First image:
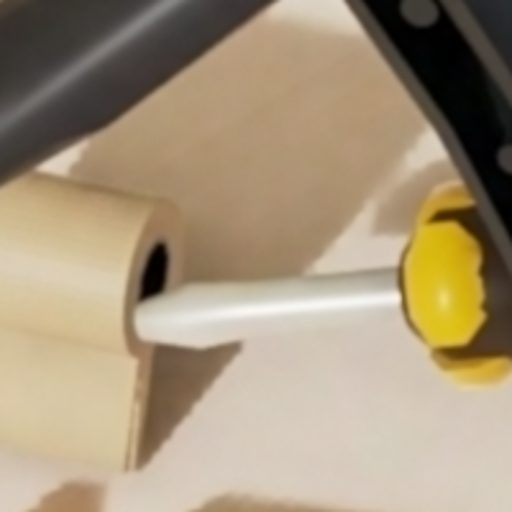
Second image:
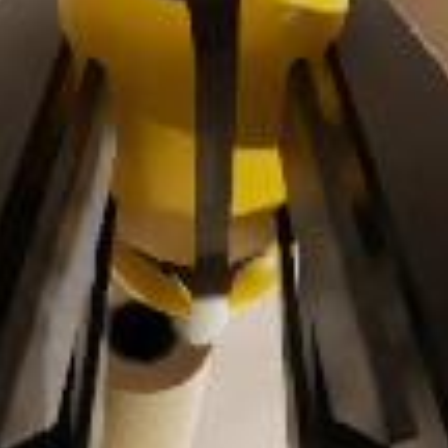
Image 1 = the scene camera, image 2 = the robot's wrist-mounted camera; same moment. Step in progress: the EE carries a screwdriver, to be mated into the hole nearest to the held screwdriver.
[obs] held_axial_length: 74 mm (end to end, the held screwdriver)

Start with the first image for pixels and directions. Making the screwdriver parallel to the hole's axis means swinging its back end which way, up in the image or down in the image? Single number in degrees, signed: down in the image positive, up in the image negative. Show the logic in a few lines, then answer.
Leading end at (142, 321)
30 mm back along its center line: (476, 282)
If it were straight, that would be at (481, 395)
The difference has a component of 109.2 px up in the image
At about 12.33 px/mm, that's 109.2 / 12.33 = 8.9 mm
Its back end leans asin(8.9 / 30) = 17° that way, so its leading end points down in the image
Answer: +17

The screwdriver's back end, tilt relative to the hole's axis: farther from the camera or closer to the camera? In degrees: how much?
7° closer

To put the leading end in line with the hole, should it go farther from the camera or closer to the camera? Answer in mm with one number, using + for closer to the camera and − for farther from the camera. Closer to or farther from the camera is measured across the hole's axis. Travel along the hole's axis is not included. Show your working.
The first image: leading end at (142, 321), hole at (153, 279)
The second image: leading end at (199, 329), hole at (140, 331)
Let g be the gap along the axis, d the offset away from the first image's camera, and s the offset downward in the first image
s ≈ 3.6 mm
In the first image it looks -0.2 mm out along the axis: 0.95 g + 0.32 d = -0.2
In the second image it looks 5.5 mm across the axis (right is positive): -0.8 d + 0.6 s = 5.5
Solving: g = 1.2 mm, d = -4.2 mm
Answer: -4.2

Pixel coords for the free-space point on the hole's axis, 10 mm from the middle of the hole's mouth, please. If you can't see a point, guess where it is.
(263, 303)

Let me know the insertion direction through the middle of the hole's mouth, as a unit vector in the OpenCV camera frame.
[-0.92, -0.23, 0.31]

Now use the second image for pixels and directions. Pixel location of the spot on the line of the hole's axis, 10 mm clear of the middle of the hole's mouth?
(152, 267)

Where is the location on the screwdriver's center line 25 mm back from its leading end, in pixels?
(199, 233)

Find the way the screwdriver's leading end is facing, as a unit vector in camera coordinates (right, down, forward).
[-0.03, 0.50, 0.87]

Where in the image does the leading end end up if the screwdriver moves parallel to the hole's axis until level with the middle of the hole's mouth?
(197, 336)

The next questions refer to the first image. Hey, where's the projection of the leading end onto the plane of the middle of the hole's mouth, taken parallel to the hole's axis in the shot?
(129, 318)
